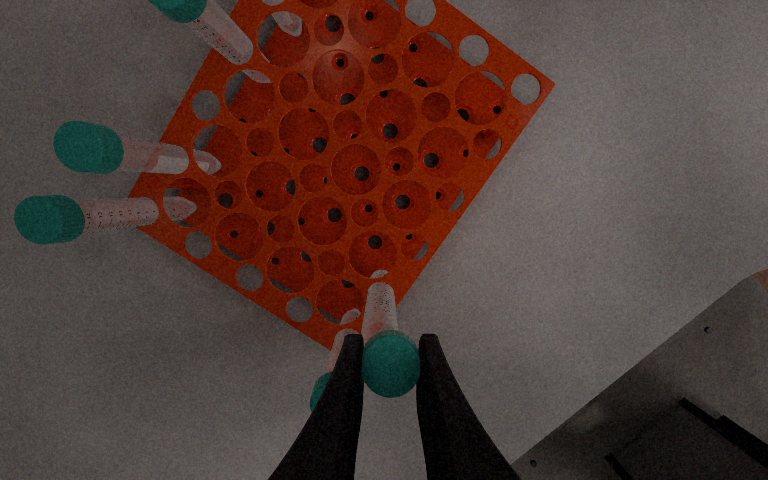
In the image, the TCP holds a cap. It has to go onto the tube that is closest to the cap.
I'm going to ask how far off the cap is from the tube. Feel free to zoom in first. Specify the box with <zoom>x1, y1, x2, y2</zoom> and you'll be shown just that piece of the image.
<zoom>310, 250, 470, 410</zoom>
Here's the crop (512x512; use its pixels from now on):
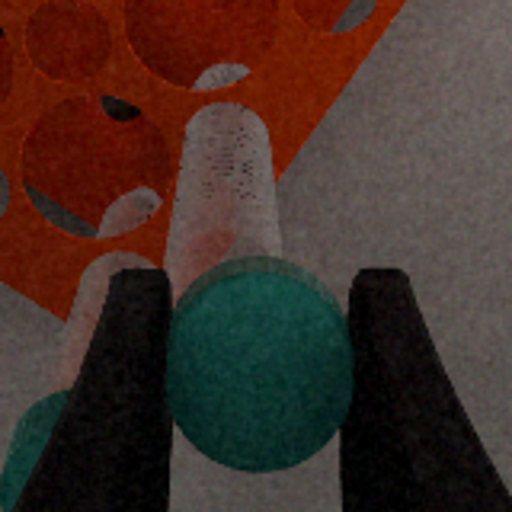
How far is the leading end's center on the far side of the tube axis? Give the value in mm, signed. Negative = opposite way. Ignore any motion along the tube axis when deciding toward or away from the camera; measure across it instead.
-4
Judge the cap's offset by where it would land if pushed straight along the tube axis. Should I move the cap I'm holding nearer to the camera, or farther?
I should move it farther.
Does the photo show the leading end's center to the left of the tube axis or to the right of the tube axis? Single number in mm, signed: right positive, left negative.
4
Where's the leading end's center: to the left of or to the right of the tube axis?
right
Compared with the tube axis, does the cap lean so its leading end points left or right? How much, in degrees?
0 degrees
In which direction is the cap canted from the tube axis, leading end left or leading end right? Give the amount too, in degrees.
0 degrees
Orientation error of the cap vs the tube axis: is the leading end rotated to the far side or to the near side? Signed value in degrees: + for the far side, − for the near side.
17
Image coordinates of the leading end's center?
[257, 351]
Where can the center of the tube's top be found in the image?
[222, 284]
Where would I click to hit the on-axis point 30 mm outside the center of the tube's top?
[217, 405]
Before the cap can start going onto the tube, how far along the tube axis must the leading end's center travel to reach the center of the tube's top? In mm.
25 mm
